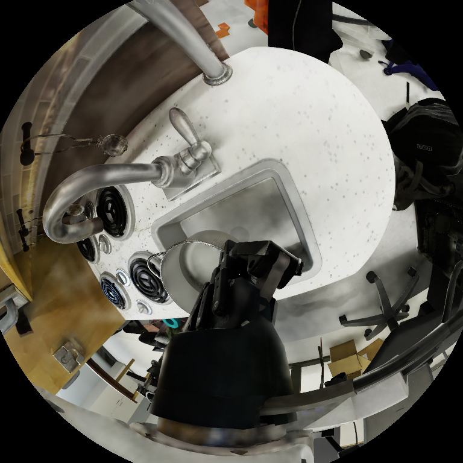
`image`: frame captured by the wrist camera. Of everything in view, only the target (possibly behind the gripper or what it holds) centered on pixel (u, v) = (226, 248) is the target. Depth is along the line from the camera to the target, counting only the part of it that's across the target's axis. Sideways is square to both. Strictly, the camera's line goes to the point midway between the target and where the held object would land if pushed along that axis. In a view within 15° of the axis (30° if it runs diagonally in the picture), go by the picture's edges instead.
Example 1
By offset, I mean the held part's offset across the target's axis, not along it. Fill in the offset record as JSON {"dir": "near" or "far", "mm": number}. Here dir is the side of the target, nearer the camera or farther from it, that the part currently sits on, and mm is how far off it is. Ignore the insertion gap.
{"dir": "far", "mm": 28}
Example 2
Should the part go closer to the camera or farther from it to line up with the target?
Closer
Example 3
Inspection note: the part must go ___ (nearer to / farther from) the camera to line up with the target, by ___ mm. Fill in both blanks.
Nearer to, 28 mm
